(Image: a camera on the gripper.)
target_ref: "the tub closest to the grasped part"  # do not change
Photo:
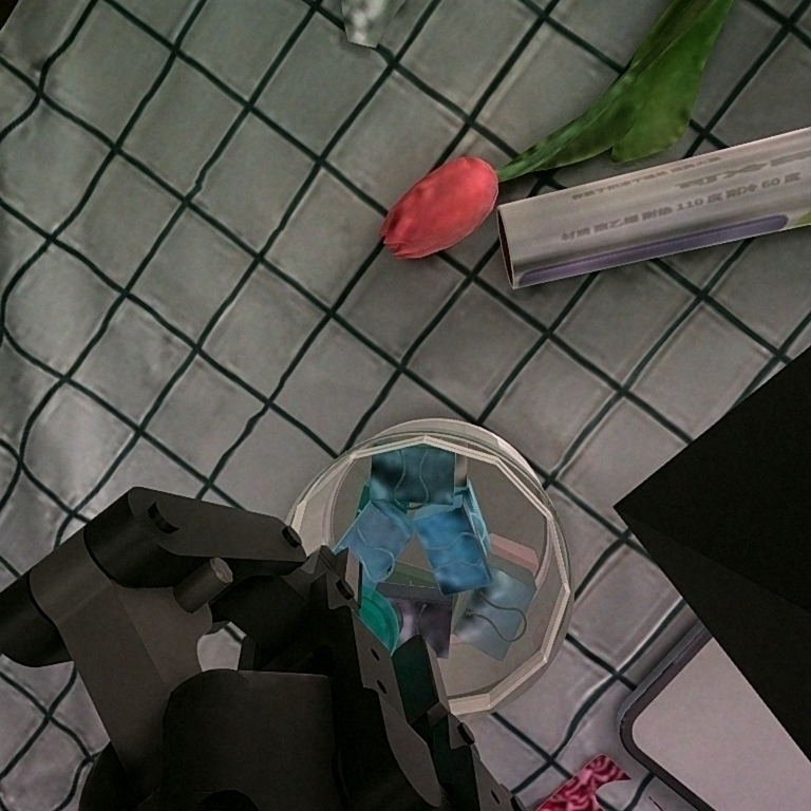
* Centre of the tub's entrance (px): (420, 583)
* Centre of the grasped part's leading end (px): (352, 623)
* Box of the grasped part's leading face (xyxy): [306, 579, 399, 666]
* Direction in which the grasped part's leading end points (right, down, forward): [0.13, -0.20, 0.97]
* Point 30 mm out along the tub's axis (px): (411, 625)
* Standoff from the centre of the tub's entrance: 14.0 mm
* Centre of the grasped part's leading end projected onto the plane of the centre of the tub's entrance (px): (360, 604)
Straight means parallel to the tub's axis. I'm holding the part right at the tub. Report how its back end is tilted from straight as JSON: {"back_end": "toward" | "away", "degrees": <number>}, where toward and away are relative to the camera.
{"back_end": "away", "degrees": 6}
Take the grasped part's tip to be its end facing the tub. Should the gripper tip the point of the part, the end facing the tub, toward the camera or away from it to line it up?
Away from it
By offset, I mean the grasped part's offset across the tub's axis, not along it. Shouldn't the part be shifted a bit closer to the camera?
Yes
